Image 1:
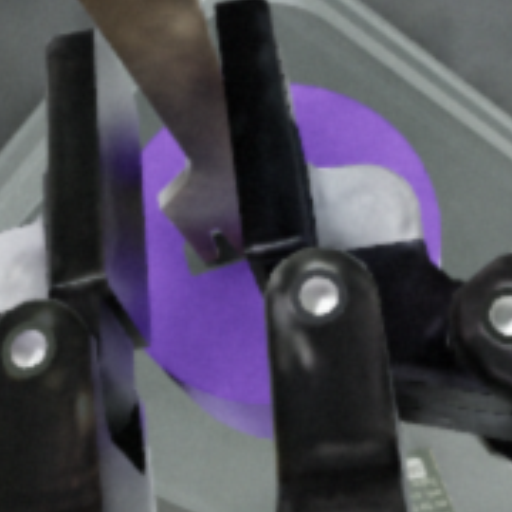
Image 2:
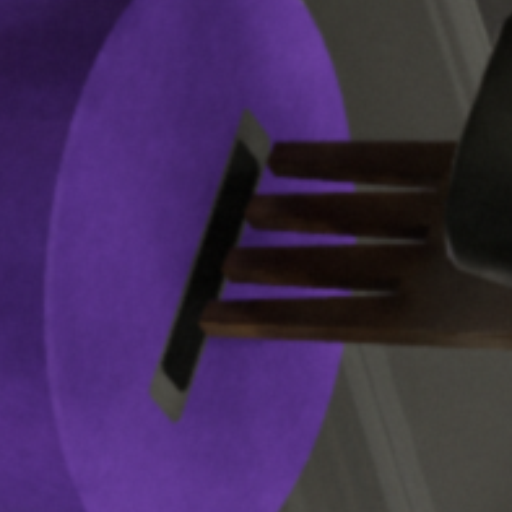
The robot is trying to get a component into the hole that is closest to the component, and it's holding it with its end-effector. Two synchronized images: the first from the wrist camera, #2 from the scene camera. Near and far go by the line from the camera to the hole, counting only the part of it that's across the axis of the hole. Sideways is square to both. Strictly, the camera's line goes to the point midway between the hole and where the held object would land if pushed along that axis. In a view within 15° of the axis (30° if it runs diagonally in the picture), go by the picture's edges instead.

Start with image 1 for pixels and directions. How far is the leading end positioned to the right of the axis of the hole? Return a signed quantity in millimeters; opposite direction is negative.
-2.1

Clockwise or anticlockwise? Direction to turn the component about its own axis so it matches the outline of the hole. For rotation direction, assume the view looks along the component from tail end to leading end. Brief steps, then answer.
Across its leading end, its midline runs from [202, 255] to [324, 233]
Matched to the hole, that would run from [204, 263] to [322, 225]
So it's rolled about 7° clockwise
Final answer: Anticlockwise

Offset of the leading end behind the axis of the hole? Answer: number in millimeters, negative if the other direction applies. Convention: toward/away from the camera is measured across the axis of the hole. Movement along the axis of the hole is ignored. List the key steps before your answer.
Image 1: leading end at [263, 244], hole at [269, 232]
Image 2: leading end at [240, 238], hole at [211, 265]
Let g be the gap along the axis, d the offset away from image 1's camera, and s the offset to the right in image 1
s ≈ -2.1 mm
In image 1 it looks -1.7 mm out along the axis: 0.36 g + 0.93 d + 0.01 s = -1.7
In image 2 it looks 2.8 mm out along the axis: 0.88 g + 0.45 d - 0.18 s = 2.8
Solving: g = 4.6 mm, d = -3.6 mm
Final answer: -3.6

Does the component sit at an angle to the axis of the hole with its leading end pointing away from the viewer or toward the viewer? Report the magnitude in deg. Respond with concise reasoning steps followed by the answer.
If it were straight, the component would be seen about 20° from end-on
It's seen about 14° from end-on
Its tail end leans 20 - 14 = 6° toward the viewer, so its leading end points away from the viewer
Final answer: 6 degrees away
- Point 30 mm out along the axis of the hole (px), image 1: [246, 177]
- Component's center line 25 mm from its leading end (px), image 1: [247, 212]
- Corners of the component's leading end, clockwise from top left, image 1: [201, 248], [322, 225], [325, 240], [203, 262]
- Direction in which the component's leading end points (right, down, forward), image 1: [0.14, 0.33, 0.93]
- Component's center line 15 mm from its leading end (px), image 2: [357, 240]
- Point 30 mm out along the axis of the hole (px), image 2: [460, 287]
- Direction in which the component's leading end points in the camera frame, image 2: [-0.81, -0.05, 0.59]
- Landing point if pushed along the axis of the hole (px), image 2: [203, 235]
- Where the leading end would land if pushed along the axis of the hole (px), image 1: [266, 251]

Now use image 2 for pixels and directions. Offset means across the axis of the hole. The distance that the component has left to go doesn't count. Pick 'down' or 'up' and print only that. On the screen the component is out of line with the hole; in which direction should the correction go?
down

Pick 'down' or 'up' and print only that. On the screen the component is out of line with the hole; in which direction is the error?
up

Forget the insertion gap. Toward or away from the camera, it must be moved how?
Away from the camera

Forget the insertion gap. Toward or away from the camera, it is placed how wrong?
Too much toward the camera
